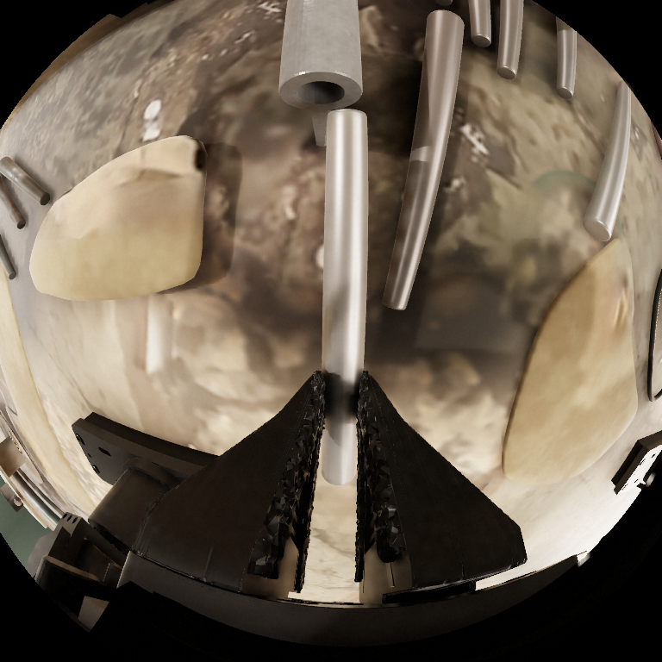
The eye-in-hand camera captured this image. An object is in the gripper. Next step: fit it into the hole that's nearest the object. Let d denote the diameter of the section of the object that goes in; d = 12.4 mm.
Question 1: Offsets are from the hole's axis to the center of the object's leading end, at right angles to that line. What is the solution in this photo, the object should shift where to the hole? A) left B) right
A

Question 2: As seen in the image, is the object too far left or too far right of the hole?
Too far right

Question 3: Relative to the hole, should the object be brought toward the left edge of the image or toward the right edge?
It should be brought toward the left edge.

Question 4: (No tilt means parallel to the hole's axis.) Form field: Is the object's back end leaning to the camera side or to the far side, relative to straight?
The back end leans 11° to the far side.
